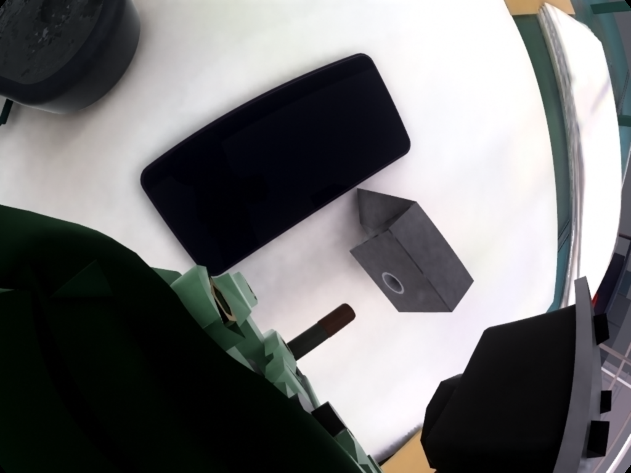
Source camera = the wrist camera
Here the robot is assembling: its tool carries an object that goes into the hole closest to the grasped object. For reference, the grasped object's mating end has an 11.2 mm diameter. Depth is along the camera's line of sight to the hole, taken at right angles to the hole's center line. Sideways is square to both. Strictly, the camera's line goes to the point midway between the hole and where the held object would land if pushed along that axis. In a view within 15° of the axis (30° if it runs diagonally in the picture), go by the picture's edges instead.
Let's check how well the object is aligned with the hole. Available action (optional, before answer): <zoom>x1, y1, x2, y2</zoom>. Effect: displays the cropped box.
<zoom>290, 230, 440, 380</zoom>
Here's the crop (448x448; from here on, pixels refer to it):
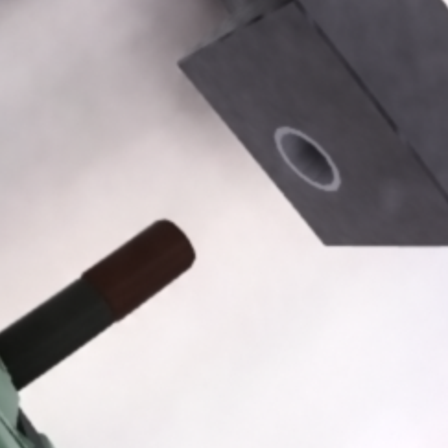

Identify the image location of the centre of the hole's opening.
(306, 159)

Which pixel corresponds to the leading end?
(178, 239)

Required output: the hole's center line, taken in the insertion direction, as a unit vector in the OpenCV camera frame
[0.74, -0.59, 0.33]

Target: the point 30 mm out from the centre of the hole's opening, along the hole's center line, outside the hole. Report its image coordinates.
(198, 268)

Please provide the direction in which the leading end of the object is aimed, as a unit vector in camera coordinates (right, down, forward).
[0.79, -0.45, 0.42]

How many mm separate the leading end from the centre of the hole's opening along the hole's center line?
27.0 mm

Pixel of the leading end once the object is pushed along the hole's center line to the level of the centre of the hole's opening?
(273, 147)

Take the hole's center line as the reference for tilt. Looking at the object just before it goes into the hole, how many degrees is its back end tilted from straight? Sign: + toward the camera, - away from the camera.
+8°

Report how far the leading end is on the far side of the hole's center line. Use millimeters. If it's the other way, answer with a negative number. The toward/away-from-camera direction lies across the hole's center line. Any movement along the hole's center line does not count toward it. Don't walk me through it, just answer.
7.2

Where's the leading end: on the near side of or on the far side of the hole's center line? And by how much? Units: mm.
Far side, 7.2 mm

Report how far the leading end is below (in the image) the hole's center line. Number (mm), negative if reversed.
-6.4

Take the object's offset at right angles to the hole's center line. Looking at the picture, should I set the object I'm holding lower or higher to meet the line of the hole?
lower
